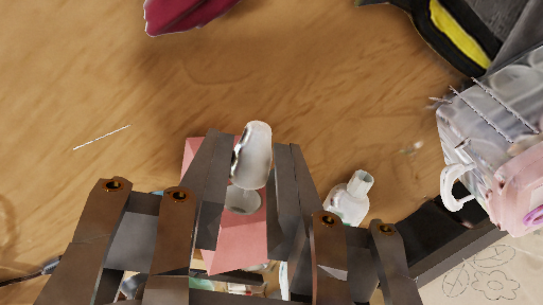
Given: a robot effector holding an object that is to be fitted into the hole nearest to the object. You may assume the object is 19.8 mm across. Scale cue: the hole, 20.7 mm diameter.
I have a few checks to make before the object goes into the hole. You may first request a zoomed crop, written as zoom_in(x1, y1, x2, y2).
zoom_in(160, 70, 300, 210)
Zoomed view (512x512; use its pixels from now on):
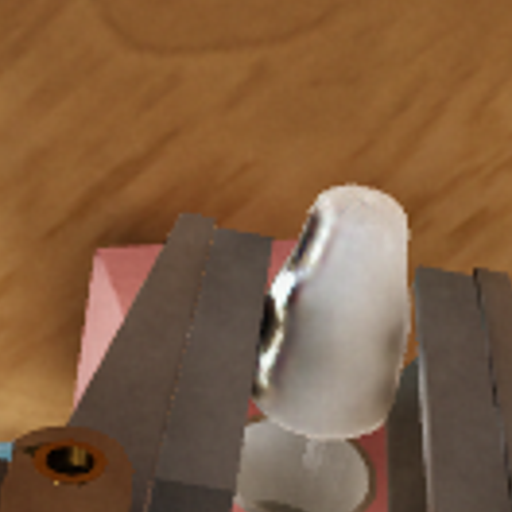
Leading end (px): (317, 400)
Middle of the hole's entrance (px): (297, 469)
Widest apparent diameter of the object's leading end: 146 px
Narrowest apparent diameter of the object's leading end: 84 px
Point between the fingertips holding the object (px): (330, 329)
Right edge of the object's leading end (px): (387, 419)
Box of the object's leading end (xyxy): [245, 357, 388, 445]
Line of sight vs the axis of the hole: 45.3 degrees
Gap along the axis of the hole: 16.5 mm
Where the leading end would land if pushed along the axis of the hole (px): (291, 485)
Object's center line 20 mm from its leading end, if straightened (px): (351, 283)

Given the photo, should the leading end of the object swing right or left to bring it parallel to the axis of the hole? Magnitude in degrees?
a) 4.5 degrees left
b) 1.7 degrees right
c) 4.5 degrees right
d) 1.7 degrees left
d

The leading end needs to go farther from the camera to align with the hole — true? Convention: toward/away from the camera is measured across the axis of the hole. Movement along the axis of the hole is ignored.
Yes

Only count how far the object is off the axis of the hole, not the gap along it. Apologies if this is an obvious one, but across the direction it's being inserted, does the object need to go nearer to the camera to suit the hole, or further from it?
further

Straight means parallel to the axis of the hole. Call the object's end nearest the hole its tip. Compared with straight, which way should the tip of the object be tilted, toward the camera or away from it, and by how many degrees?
Away from the camera, 6.2°

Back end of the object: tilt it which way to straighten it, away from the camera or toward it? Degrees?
Toward the camera, 6.2°
